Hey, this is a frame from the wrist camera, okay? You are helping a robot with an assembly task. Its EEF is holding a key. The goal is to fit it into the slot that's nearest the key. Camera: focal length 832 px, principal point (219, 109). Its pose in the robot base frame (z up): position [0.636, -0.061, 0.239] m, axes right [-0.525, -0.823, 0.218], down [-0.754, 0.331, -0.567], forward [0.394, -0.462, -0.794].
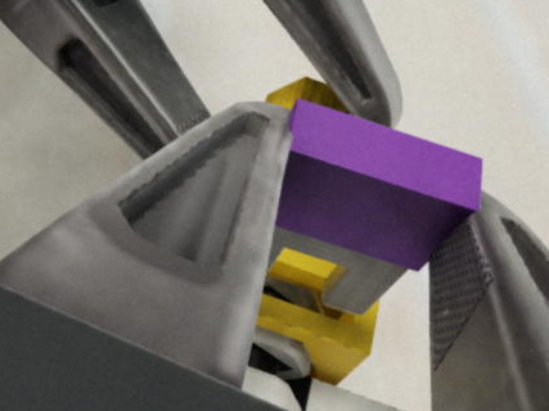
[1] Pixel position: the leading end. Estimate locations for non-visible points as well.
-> (287, 289)

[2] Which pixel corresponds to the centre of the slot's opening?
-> (287, 283)

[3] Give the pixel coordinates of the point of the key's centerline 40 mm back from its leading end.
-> (379, 163)

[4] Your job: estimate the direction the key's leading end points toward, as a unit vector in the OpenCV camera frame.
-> [-0.21, 0.55, 0.80]

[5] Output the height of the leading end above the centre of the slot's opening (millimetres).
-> 5 mm

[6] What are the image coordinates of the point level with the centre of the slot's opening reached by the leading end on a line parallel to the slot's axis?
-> (278, 301)

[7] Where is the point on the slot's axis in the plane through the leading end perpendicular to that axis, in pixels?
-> (296, 270)

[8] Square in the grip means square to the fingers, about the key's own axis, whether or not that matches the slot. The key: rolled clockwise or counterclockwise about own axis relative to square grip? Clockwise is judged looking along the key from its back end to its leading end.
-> counterclockwise

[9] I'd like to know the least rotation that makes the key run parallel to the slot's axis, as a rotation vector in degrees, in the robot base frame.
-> [1, 1, 0]

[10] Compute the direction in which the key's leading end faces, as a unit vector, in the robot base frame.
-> [0.01, -0.01, -1.00]

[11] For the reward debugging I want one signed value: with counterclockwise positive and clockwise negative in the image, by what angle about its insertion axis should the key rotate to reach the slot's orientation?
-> -2.5°

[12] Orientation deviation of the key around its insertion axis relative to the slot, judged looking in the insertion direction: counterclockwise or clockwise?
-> counterclockwise

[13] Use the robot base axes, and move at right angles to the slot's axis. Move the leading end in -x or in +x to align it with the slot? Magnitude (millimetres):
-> +x, 2 mm

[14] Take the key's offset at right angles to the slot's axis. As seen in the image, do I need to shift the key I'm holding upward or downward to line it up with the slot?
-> upward

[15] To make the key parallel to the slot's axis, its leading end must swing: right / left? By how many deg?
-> left, 0.2°

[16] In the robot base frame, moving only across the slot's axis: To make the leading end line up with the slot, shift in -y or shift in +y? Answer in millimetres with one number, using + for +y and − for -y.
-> -3

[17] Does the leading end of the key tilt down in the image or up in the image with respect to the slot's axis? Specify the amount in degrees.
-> up, 1.0°

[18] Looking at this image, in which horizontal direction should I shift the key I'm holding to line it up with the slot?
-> To the right.

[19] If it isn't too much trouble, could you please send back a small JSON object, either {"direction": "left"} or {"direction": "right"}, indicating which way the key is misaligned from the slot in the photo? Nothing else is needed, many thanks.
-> {"direction": "left"}
